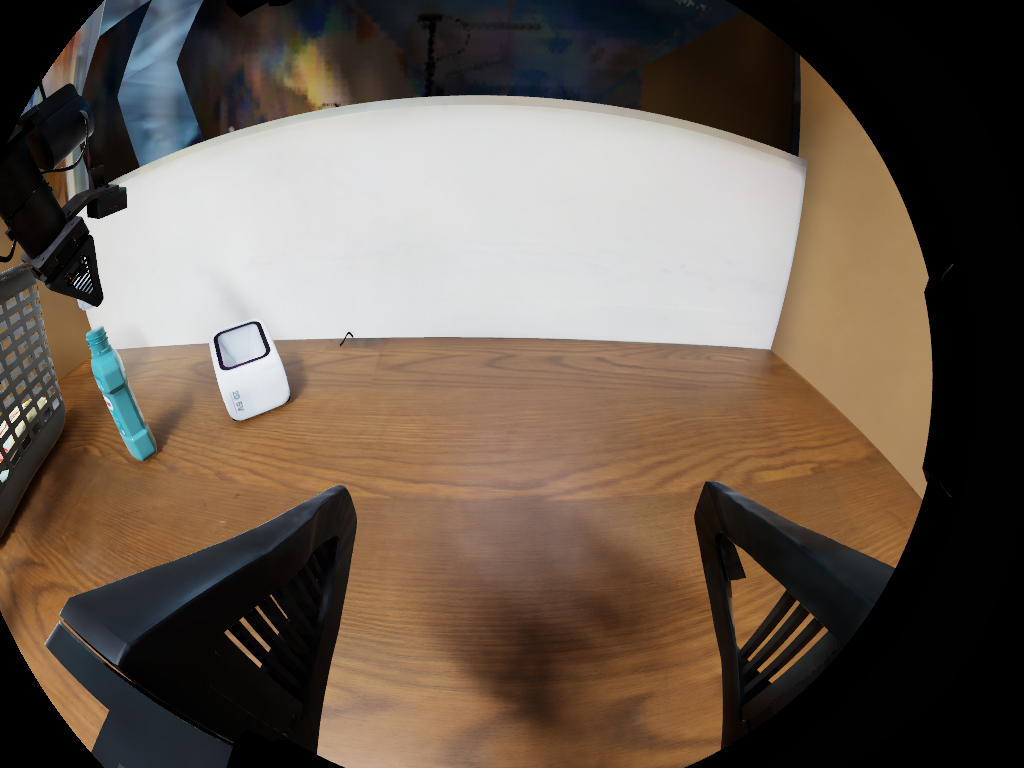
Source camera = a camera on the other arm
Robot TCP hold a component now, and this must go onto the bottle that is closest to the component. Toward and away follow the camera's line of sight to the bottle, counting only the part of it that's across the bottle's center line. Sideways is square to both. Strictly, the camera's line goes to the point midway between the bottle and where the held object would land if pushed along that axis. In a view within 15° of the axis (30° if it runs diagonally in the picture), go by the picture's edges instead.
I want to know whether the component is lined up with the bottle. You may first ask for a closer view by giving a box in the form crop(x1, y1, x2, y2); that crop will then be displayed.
crop(50, 250, 150, 350)
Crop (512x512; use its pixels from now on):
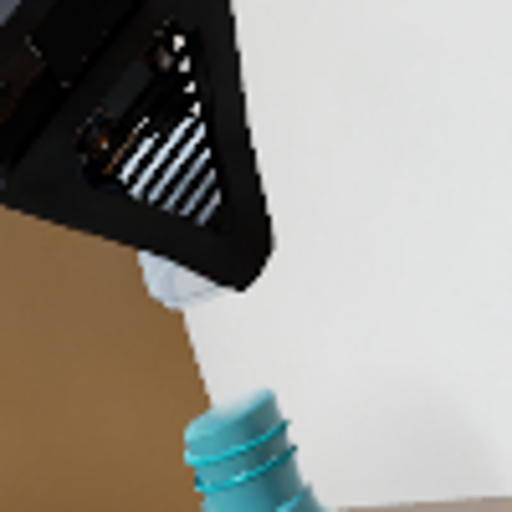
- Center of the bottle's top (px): (228, 409)
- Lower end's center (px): (214, 273)
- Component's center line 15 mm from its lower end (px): (198, 212)
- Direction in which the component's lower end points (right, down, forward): [-0.24, 0.76, 0.60]
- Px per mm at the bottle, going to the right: 3.9
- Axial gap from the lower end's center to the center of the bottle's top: 2.97 cm
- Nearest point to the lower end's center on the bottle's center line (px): (191, 284)
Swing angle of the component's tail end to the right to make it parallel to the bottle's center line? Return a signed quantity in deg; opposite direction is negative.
1
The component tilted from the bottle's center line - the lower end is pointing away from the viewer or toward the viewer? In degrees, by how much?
14° away
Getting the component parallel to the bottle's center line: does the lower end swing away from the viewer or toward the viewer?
Toward
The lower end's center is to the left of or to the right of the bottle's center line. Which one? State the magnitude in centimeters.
0.64 cm right
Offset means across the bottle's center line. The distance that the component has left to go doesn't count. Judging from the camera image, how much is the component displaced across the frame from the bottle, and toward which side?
6.4 mm toward the right
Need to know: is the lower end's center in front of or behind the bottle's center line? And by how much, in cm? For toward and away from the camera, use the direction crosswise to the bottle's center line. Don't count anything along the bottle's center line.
Hard to tell from this view: probably between 1.00 cm in front and 1.90 cm behind. I'd look again from closer, or from another side.
